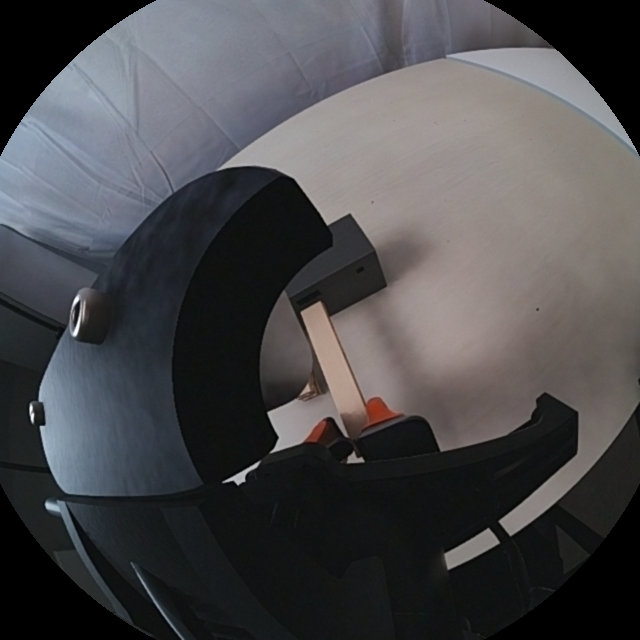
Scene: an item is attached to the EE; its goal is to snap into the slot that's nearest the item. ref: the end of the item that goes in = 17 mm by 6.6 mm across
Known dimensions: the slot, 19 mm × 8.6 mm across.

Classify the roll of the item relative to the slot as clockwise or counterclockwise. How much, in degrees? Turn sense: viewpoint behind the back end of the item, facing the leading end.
counterclockwise, 1.4°
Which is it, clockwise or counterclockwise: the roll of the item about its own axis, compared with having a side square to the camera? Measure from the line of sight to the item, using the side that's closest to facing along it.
counterclockwise
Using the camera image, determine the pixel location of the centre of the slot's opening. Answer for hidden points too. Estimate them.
(308, 298)
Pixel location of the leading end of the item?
(312, 307)
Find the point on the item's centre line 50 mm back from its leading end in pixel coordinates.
(337, 370)
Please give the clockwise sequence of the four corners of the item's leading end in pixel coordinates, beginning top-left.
(300, 311), (320, 300), (323, 303), (304, 314)
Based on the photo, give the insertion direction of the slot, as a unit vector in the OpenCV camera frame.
[-0.34, -0.83, 0.44]
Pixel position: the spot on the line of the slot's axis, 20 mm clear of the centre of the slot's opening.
(317, 320)
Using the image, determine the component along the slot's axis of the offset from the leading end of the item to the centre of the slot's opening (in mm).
8.2 mm
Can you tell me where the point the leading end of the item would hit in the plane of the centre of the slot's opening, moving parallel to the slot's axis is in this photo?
(308, 298)
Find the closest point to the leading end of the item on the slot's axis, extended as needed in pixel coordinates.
(312, 307)
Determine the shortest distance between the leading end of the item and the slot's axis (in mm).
0.5 mm
